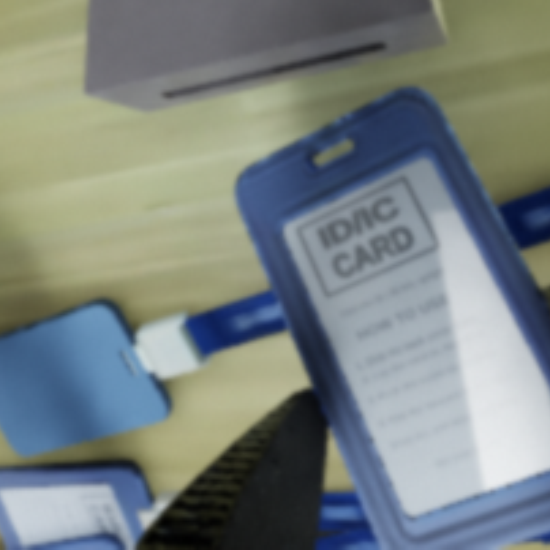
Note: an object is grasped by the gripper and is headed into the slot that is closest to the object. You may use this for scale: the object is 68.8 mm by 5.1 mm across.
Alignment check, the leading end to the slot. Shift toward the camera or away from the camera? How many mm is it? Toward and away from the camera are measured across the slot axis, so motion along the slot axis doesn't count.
Unclear from this view: probably between 21 mm toward and 9 mm toward. I'd look again from closer, or from another side.
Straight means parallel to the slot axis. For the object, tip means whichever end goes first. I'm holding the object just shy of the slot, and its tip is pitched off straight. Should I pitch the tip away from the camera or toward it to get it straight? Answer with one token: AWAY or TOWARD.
AWAY
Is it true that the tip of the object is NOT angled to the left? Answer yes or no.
no
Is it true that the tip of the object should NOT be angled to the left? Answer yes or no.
yes
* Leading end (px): [321, 128]
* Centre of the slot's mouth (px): [268, 72]
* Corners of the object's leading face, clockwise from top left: [235, 172], [409, 82], [411, 82], [242, 170]
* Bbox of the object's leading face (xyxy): [235, 82, 411, 172]
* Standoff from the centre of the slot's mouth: 15 mm
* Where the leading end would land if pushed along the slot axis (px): [315, 79]
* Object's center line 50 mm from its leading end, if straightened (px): [345, 317]
